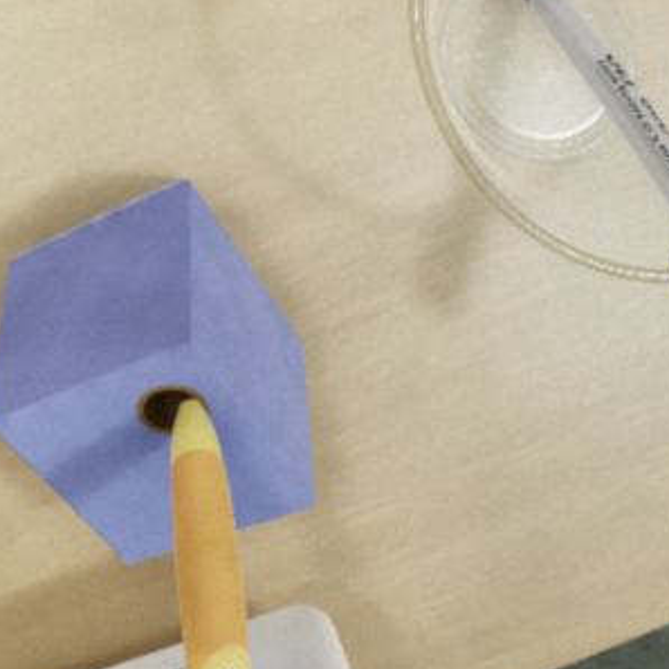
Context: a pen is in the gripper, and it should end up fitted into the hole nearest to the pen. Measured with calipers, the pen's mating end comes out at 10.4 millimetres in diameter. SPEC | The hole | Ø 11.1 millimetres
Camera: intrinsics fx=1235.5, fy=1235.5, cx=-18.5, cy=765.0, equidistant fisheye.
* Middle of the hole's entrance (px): (172, 410)
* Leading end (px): (190, 406)
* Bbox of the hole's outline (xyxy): [143, 390, 201, 430]
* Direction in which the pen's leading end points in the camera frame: [0.03, -0.86, 0.51]
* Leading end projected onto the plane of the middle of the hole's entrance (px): (190, 400)
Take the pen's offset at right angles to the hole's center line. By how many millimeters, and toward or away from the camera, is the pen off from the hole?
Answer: 2.9 mm toward the camera.
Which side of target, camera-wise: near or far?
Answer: Near.
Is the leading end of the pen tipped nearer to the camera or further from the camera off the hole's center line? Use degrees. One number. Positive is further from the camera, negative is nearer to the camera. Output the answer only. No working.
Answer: 4
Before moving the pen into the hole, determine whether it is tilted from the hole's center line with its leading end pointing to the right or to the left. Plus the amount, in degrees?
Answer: Left, 5°
